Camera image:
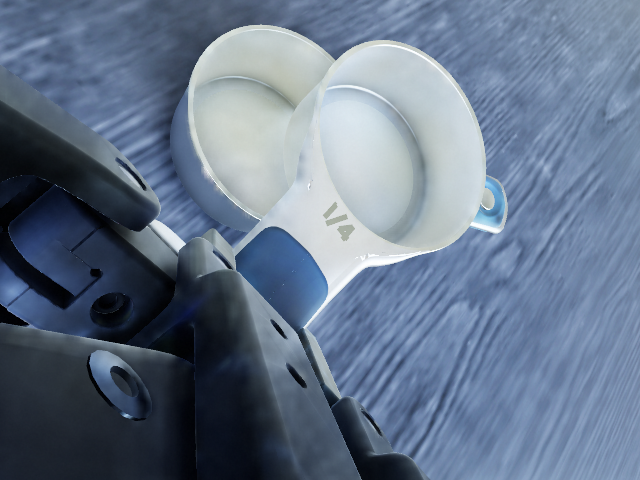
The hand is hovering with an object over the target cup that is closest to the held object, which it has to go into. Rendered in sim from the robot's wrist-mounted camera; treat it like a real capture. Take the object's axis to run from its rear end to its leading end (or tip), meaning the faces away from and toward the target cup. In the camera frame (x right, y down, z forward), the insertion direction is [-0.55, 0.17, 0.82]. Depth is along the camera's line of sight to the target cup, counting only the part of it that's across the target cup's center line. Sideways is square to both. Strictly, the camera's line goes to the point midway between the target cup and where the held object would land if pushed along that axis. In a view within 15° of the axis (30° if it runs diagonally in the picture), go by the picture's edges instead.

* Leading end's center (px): [358, 167]
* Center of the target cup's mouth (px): [290, 125]
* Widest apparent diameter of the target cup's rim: 207 px
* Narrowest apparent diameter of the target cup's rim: 161 px
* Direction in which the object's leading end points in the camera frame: [-0.51, 0.14, 0.85]
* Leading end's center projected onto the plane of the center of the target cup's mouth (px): [345, 173]
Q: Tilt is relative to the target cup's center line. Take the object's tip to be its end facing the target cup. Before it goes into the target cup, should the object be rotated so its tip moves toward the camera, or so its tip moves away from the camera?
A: It should be rotated so its tip moves toward the camera.
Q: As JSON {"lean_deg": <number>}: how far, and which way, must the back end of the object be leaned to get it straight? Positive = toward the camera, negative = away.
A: {"lean_deg": -3.6}
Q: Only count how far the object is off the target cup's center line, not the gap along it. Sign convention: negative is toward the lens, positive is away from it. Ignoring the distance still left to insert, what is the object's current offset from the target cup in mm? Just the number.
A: 10.3
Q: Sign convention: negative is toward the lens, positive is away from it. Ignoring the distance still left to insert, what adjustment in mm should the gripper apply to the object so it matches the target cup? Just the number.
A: -10.3
